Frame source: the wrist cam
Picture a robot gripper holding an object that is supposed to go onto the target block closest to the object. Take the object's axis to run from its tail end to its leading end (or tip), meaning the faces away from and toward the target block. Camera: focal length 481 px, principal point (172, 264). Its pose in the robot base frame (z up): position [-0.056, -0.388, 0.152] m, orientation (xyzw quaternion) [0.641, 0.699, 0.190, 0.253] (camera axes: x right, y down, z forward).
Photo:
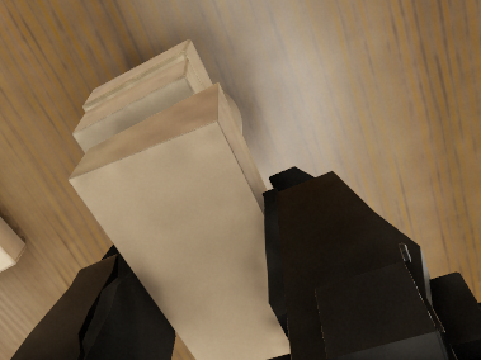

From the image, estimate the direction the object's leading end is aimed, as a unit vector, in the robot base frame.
[0.01, 0.00, -1.00]
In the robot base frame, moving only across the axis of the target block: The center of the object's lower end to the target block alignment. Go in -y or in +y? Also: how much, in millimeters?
7 mm -y
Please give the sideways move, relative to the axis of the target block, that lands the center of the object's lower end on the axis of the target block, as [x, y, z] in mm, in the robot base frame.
[3.2, -7.4, 0.0]
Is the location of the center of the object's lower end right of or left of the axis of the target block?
Right
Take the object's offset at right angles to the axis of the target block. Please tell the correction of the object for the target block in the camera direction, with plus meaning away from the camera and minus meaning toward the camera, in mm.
+3 mm
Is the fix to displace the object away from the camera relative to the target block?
Yes
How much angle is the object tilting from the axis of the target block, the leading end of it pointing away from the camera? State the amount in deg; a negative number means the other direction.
1
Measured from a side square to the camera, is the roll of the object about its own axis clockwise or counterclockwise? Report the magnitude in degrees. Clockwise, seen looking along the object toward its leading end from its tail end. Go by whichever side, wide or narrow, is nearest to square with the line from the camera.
28° counterclockwise
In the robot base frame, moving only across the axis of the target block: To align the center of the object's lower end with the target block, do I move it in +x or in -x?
+x
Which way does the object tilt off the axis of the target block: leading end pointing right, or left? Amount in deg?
0°
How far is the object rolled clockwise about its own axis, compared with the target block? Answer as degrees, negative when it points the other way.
1
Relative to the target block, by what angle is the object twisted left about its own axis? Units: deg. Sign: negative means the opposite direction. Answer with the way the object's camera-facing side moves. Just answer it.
-1
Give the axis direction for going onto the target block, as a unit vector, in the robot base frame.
[0.00, 0.00, -1.00]
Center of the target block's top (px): (189, 213)
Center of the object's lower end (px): (218, 239)
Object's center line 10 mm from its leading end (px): (216, 266)
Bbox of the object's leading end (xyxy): [88, 81, 327, 348]
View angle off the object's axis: 33°
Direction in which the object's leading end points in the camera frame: [0.11, -0.58, 0.81]
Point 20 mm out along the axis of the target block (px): (181, 259)
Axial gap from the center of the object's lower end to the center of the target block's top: 16 mm
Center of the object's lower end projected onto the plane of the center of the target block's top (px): (220, 204)
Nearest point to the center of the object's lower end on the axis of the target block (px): (183, 248)
